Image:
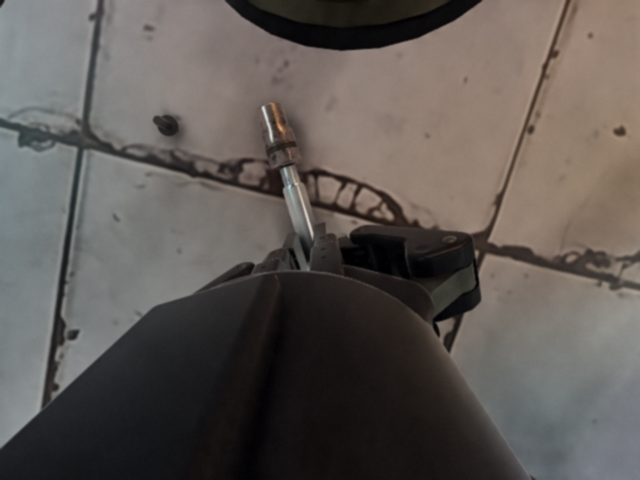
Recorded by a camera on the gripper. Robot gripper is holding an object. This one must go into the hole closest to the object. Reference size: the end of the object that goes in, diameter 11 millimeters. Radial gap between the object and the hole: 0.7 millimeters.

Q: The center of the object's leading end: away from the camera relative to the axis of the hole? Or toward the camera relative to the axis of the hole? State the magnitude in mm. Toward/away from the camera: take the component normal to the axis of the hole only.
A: Can't tell exactly from this view: probably between 8.0 mm toward and 10.0 mm away. A closer look or another angle would help.

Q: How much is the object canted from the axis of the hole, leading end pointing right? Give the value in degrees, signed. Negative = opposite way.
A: 1

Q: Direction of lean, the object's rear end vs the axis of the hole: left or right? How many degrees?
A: left, 1 deg

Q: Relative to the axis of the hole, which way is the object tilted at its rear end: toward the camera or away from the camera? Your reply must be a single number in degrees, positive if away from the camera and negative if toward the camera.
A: -4

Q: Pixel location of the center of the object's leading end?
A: (287, 168)

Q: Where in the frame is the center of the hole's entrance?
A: (286, 165)

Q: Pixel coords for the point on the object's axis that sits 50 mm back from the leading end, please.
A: (309, 239)

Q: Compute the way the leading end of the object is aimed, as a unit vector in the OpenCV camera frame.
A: [-0.29, -0.95, -0.06]

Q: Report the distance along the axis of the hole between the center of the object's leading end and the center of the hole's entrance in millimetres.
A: 2.4 mm

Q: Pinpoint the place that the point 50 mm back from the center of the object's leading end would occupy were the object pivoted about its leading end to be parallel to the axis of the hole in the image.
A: (310, 238)

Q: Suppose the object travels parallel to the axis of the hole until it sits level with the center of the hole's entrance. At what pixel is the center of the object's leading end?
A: (286, 164)
